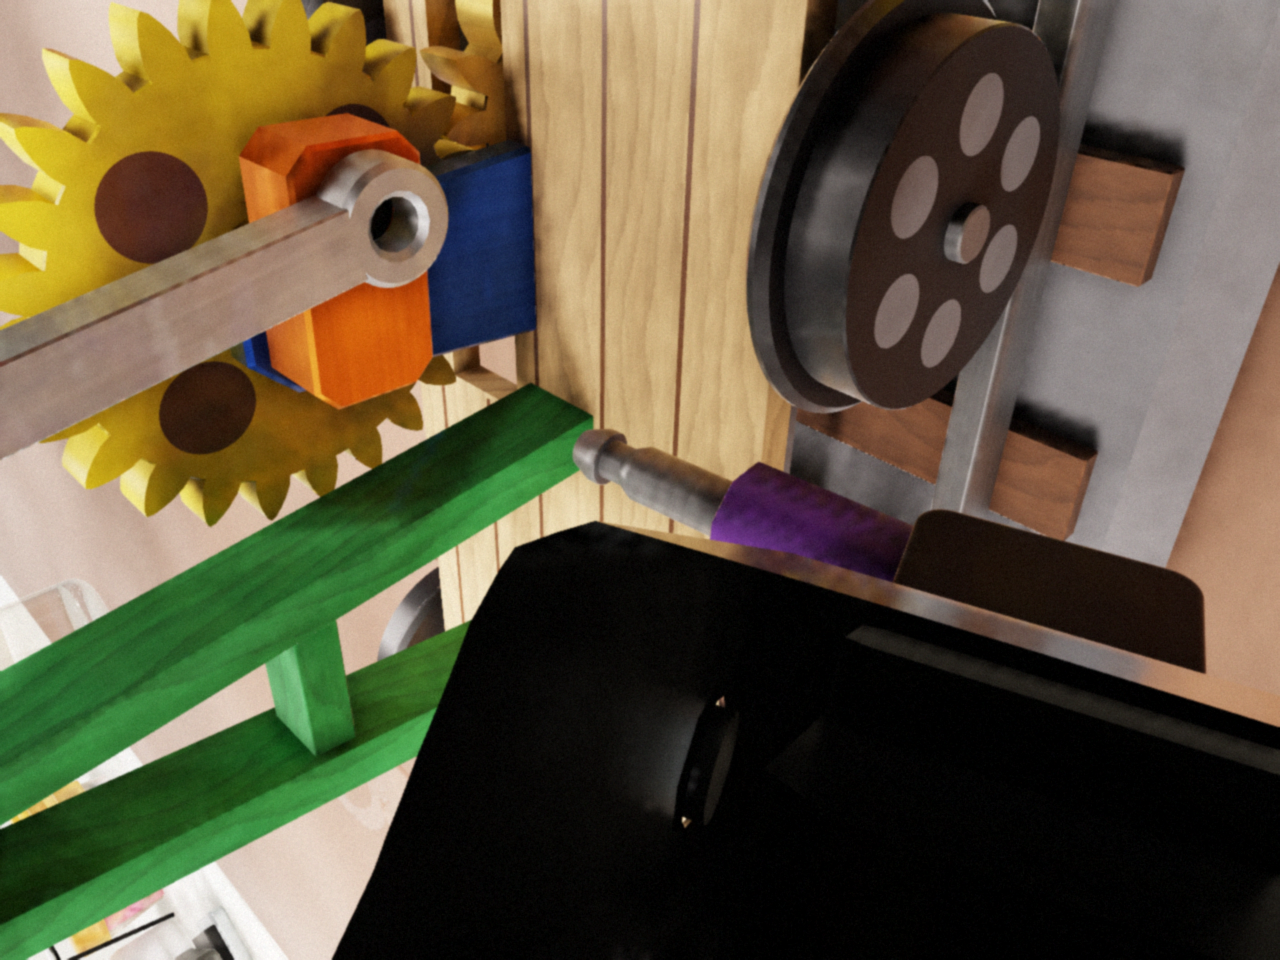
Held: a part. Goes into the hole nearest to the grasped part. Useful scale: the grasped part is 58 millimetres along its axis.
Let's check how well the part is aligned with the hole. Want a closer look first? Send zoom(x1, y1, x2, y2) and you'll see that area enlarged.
zoom(210, 10, 790, 590)
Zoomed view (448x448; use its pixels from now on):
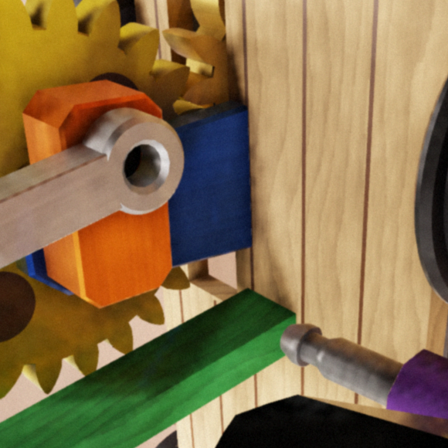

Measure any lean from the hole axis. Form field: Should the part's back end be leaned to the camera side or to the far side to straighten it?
The back end should be leaned 7° to the camera side.

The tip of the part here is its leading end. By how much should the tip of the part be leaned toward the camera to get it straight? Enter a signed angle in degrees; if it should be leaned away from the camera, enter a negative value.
-7°

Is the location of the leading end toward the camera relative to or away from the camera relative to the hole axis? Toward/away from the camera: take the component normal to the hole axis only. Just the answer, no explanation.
away

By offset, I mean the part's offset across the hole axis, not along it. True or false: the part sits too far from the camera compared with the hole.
True

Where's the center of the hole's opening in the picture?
(146, 167)

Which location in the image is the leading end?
(288, 337)

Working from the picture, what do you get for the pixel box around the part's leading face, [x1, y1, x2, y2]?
[276, 319, 300, 355]

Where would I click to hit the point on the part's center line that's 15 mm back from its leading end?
(377, 377)

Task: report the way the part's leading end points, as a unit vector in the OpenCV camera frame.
[-0.80, -0.36, 0.47]

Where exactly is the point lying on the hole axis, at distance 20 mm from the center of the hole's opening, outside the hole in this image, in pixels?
(231, 204)

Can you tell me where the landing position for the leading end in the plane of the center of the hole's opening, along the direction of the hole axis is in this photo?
(158, 267)

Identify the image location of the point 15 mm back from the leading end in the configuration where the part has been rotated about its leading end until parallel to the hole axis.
(368, 380)
